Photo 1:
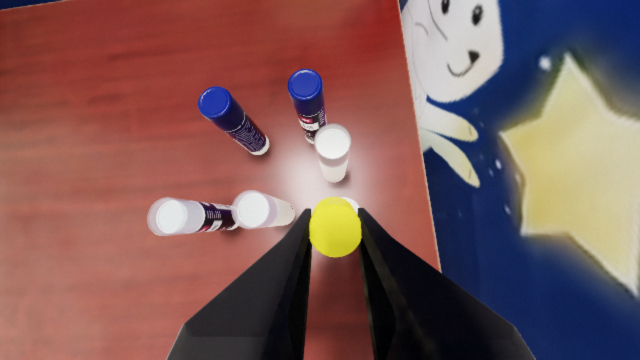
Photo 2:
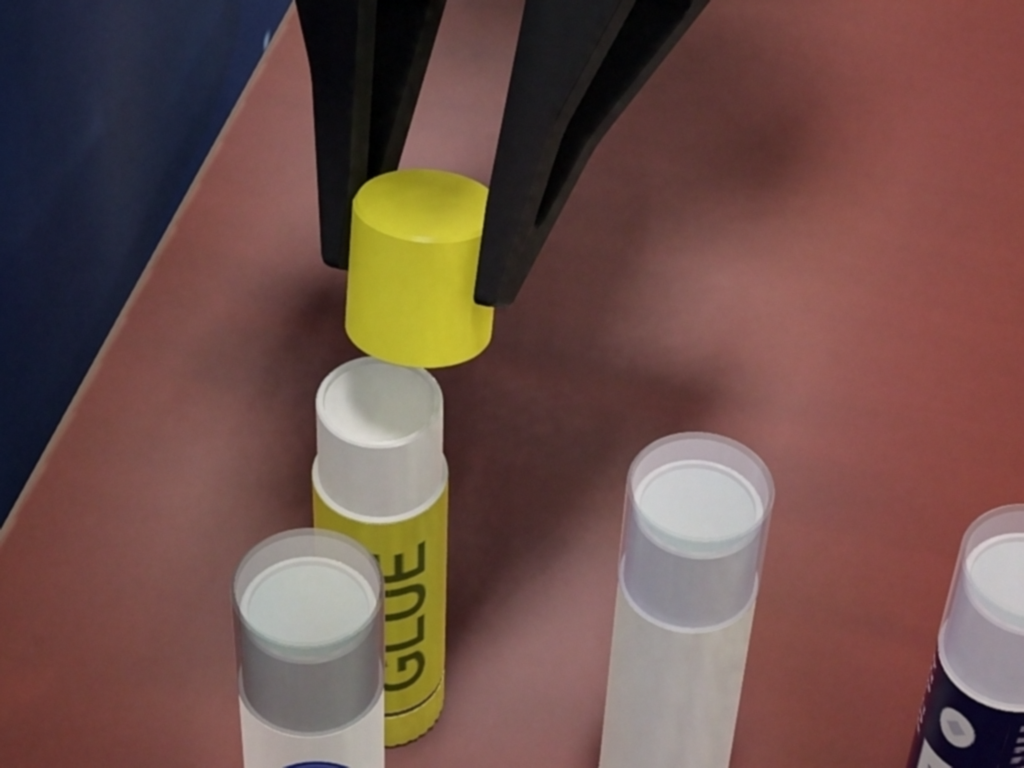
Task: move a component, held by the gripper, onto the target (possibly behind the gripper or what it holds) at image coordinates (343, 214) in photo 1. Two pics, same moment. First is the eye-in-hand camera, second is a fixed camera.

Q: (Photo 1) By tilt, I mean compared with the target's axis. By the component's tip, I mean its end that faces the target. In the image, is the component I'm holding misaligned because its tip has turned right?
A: No
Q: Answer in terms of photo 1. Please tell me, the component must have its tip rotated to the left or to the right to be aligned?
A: To the right.
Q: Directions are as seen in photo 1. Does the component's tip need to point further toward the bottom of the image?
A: Yes
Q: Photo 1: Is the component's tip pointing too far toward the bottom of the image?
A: No
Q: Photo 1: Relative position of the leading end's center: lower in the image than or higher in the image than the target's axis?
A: lower
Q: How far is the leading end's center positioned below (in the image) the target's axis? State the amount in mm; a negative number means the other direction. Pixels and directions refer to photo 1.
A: 2.6
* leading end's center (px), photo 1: [333, 218]
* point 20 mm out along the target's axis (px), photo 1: [344, 213]
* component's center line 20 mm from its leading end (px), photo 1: [335, 228]
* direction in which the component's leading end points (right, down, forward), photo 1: [0.04, -0.08, 1.00]
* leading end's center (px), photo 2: [418, 329]
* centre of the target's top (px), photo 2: [379, 399]
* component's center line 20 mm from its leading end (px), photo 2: [426, 227]
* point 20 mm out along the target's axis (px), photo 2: [379, 319]
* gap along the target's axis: 17.5 mm
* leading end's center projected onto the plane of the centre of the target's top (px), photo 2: [417, 399]
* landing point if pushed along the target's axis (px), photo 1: [334, 218]
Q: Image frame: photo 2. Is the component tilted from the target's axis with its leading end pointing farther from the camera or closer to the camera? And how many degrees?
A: closer, 14 degrees
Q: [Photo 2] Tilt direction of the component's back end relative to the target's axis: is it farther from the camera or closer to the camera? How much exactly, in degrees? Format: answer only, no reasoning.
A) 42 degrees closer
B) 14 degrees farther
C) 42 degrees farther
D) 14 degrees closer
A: B
